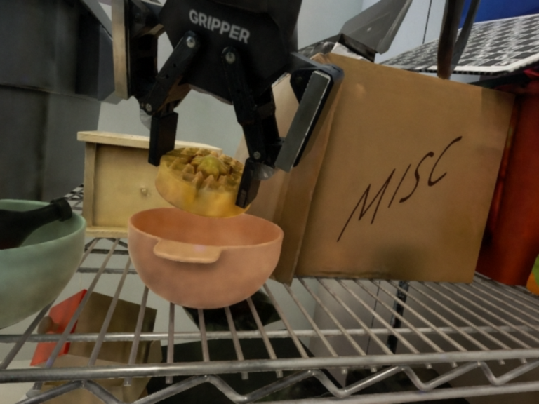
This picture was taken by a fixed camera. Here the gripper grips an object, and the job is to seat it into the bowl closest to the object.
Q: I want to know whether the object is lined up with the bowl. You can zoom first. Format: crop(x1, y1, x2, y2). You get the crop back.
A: crop(60, 90, 340, 370)
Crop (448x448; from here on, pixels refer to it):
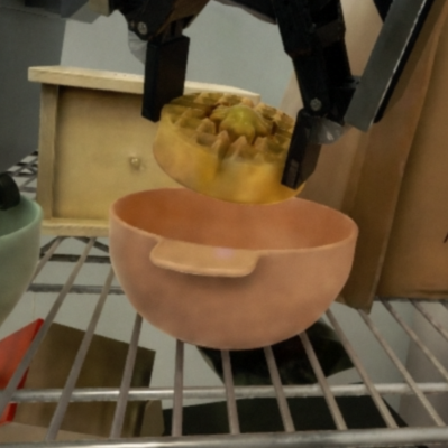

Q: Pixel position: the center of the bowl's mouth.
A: [238, 213]

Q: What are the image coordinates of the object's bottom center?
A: [230, 164]

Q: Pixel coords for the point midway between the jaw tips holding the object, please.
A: [225, 157]

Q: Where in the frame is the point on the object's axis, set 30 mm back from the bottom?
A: [244, 109]

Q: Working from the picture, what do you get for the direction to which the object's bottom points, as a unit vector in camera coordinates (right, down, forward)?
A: [-0.30, 0.84, 0.46]

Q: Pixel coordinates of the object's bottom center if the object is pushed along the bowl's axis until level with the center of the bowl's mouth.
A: [226, 211]

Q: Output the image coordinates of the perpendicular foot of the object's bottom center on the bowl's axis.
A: [243, 166]

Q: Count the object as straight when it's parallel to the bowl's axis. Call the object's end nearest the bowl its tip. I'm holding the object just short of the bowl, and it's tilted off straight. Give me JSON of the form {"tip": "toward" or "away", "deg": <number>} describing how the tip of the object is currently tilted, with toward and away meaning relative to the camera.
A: {"tip": "away", "deg": 20}

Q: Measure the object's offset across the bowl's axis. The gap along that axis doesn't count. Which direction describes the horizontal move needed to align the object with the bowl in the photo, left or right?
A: Right

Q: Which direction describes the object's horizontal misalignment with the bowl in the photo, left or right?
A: Left

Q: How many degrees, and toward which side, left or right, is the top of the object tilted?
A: 8 degrees, right

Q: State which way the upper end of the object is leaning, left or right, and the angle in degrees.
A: Right, 8 degrees
